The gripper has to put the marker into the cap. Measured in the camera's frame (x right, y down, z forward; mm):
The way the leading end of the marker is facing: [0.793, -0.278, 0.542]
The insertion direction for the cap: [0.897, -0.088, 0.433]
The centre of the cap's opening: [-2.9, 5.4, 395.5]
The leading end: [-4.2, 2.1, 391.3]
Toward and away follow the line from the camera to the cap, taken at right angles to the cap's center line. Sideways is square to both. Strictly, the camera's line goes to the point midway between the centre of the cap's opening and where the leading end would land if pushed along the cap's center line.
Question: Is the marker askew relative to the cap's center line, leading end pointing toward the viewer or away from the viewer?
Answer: Away

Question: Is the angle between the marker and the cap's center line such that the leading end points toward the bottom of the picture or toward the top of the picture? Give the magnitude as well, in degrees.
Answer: 11.6 degrees up

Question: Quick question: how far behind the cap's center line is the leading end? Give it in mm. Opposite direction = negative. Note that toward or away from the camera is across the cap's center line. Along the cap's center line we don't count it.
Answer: -3.4

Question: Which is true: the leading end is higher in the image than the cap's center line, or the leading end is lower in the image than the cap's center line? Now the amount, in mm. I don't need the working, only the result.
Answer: 3.3 mm higher
